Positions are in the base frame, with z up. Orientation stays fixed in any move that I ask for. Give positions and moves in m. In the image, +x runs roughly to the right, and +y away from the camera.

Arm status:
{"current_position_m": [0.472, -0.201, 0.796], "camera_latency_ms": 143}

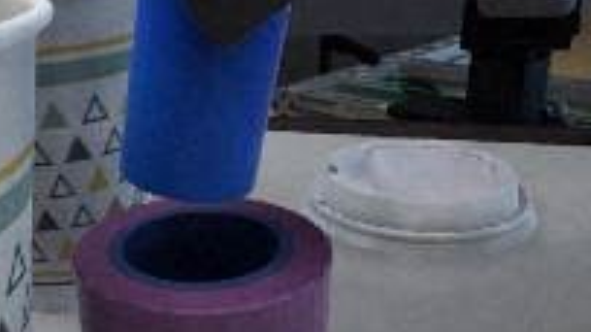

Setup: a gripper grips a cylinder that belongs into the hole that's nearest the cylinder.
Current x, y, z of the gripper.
[0.472, -0.201, 0.796]
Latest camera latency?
143 ms
